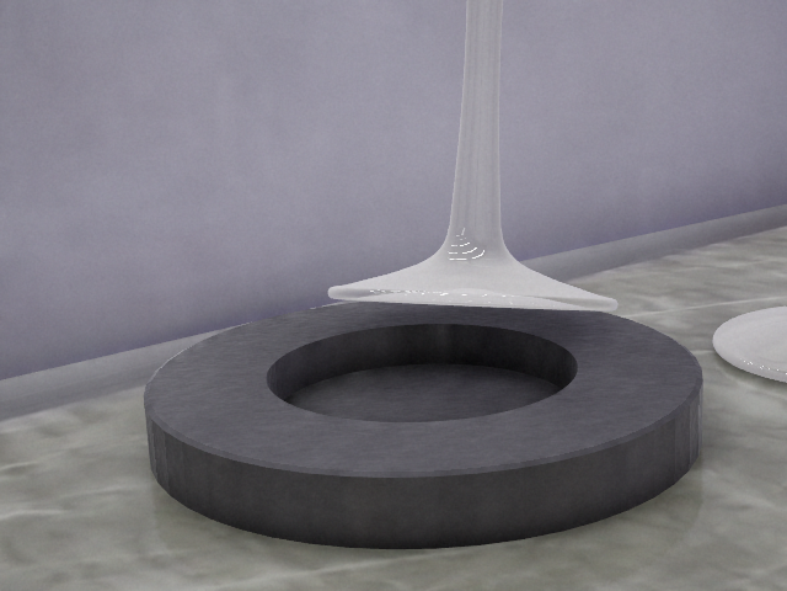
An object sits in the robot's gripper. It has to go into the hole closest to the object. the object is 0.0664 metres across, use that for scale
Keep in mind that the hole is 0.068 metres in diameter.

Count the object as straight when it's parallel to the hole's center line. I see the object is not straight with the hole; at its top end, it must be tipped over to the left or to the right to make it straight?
It must be tipped to the left.
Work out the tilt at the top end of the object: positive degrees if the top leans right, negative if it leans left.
+5°
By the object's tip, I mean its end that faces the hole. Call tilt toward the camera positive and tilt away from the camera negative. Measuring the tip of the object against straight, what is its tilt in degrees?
+15°
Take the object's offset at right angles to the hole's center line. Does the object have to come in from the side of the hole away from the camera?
Yes
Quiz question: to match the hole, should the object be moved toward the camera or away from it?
Toward it
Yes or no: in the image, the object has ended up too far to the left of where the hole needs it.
No
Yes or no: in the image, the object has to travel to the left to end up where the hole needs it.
Yes
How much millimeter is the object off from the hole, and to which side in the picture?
11.8 mm to the right
